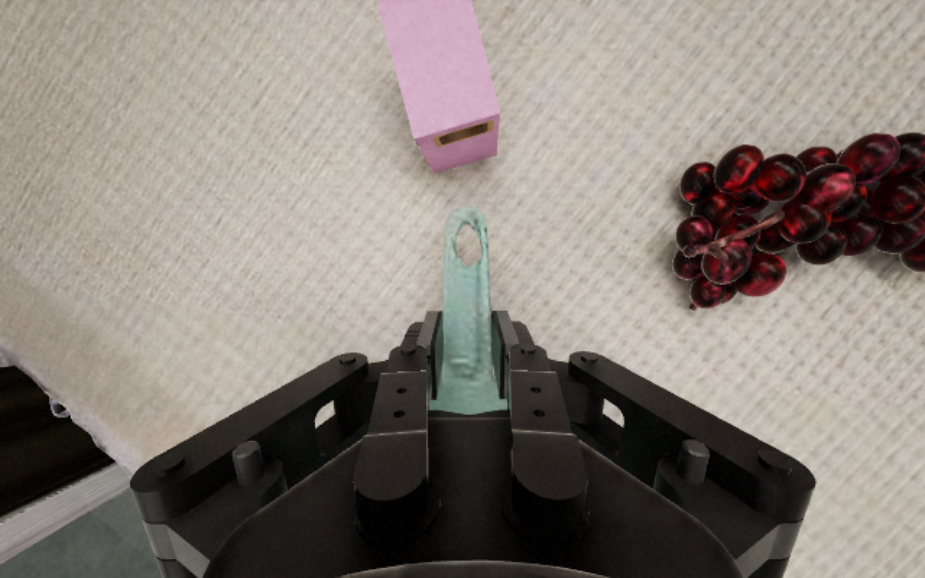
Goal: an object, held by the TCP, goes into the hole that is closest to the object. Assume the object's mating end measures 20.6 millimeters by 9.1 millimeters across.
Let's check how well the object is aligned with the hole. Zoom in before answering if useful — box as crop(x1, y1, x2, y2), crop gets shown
crop(280, 20, 600, 340)
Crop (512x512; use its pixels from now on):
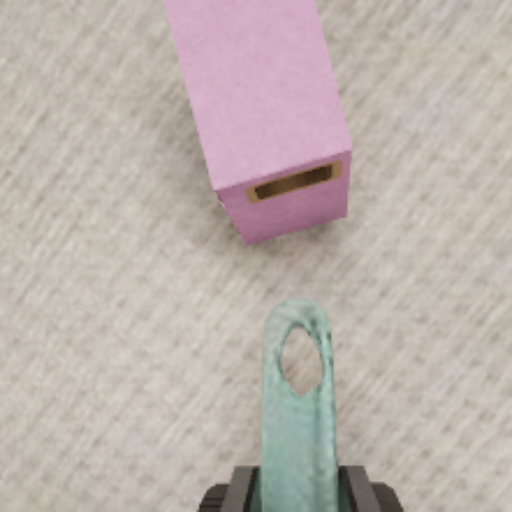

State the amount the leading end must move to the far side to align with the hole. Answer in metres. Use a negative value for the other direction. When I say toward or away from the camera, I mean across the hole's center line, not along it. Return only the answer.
-0.0018

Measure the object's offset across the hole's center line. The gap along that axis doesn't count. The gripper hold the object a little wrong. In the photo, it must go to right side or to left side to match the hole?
Right side

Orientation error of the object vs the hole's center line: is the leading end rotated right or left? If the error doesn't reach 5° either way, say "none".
right

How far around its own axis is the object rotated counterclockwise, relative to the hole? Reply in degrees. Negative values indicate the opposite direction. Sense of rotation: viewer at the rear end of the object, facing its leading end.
-4
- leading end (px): [298, 300]
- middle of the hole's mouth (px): [294, 182]
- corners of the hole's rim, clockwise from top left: [253, 187], [332, 163], [332, 178], [258, 200]
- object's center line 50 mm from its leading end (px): [300, 479]
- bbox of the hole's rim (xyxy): [253, 163, 332, 200]
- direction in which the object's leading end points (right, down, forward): [-0.01, -1.00, -0.04]
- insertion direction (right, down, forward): [-0.26, -0.97, -0.04]
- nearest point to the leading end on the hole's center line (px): [322, 292]
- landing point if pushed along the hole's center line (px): [269, 192]
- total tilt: 14°
